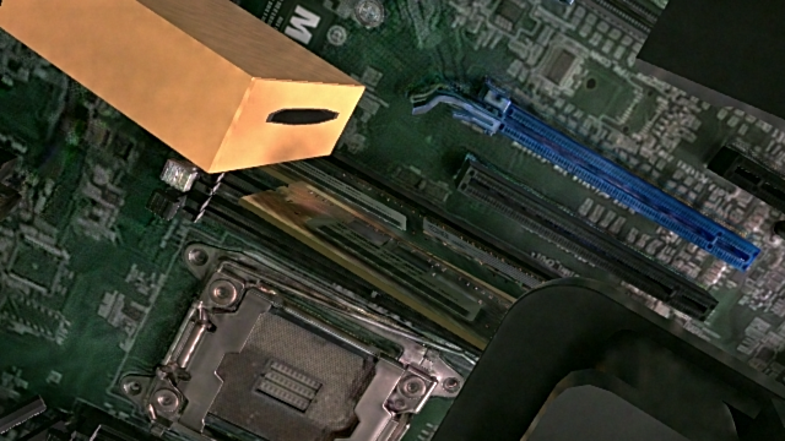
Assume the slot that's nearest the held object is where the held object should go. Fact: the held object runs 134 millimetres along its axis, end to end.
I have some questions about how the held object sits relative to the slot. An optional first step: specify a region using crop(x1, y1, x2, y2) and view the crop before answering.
crop(70, 0, 480, 410)
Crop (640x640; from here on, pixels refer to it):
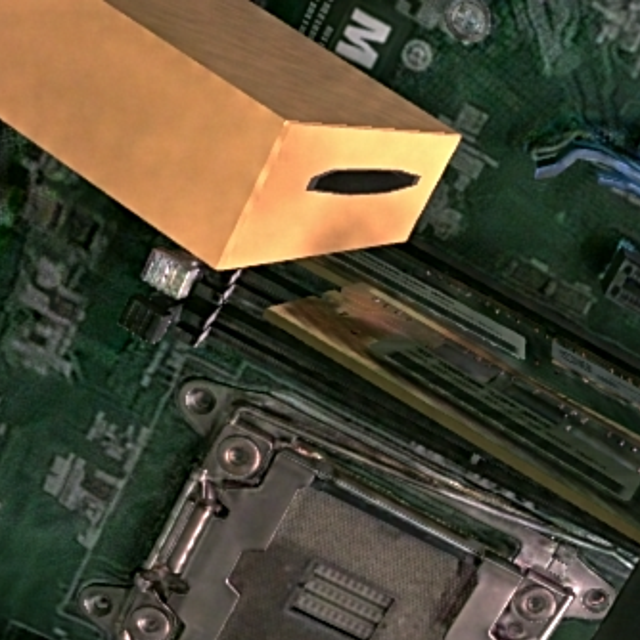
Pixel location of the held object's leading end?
(317, 297)
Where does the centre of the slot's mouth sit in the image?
(369, 181)
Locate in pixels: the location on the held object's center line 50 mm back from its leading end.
(610, 469)
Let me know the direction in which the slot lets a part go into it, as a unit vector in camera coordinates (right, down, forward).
[-0.81, -0.55, 0.19]
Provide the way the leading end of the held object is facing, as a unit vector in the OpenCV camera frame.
[-0.85, -0.49, 0.18]
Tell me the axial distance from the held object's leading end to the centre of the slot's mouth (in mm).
1.8 mm
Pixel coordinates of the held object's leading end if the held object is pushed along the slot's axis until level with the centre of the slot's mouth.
(307, 290)
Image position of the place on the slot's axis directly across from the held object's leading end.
(379, 188)
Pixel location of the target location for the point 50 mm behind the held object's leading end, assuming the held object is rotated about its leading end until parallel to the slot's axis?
(596, 490)
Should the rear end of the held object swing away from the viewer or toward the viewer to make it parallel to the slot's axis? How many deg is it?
0°
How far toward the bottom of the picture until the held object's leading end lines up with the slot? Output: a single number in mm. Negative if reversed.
-18.4
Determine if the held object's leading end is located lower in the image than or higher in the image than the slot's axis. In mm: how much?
Lower, 18.4 mm
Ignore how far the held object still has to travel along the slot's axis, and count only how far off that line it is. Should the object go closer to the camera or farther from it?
Closer
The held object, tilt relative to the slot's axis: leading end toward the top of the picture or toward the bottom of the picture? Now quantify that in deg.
Down, 4°
